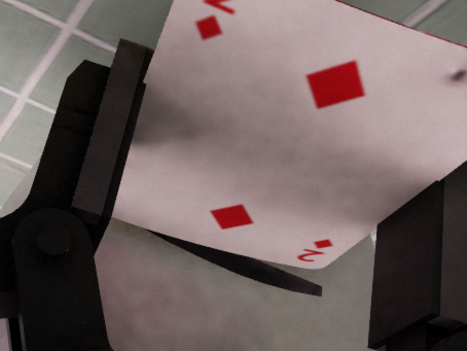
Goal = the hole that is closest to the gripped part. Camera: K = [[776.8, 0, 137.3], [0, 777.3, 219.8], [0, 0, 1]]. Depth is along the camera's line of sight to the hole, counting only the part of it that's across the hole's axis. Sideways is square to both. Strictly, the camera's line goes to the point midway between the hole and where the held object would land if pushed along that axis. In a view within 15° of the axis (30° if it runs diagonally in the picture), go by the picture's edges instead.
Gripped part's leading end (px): (208, 243)
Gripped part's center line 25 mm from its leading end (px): (242, 199)
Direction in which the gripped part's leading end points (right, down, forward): [-0.20, 0.39, 0.90]
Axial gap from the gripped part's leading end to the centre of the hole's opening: 9 mm
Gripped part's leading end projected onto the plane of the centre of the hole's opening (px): (191, 254)
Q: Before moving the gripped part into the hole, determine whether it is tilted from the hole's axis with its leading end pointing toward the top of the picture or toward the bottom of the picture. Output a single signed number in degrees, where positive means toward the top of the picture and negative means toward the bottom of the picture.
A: -9
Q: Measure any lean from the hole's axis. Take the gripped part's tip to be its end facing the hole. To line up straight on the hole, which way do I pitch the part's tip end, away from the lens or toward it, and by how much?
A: Toward the lens, 10°
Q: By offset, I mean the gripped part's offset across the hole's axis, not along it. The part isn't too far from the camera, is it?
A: No, it isn't.
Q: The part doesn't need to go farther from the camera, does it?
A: Yes, it does.
